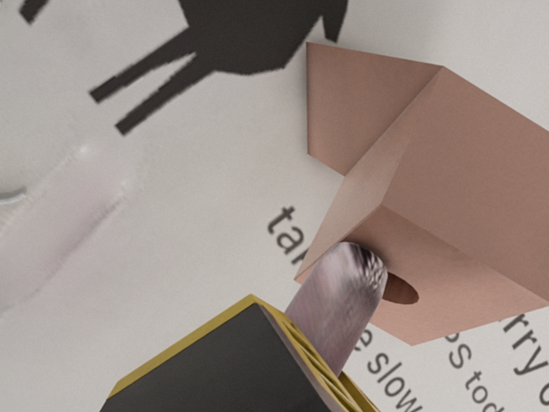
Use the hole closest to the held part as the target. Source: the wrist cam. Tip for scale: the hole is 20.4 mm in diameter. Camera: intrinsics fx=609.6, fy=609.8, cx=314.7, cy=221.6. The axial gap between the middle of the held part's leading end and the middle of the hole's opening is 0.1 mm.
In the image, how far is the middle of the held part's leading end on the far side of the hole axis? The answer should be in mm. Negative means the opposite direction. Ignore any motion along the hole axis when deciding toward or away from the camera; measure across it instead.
-12.1
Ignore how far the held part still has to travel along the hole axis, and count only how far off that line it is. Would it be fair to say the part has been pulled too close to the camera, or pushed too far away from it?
pulled
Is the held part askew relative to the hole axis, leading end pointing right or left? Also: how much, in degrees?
5.8° right
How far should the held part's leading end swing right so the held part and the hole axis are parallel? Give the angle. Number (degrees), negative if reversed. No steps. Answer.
-5.8
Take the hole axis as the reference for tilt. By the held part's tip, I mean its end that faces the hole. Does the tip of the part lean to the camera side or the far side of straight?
It leans to the far side, by 4.6°.
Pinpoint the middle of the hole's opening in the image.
[384, 285]
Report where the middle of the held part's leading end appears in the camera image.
[362, 257]
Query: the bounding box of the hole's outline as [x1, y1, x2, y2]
[350, 265, 419, 304]
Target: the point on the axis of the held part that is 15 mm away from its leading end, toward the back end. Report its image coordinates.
[335, 303]
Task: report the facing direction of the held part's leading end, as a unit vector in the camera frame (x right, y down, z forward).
[0.49, -0.73, 0.47]
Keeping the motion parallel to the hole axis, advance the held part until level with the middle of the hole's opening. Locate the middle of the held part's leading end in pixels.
[362, 257]
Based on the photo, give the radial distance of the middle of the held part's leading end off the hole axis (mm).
14.6
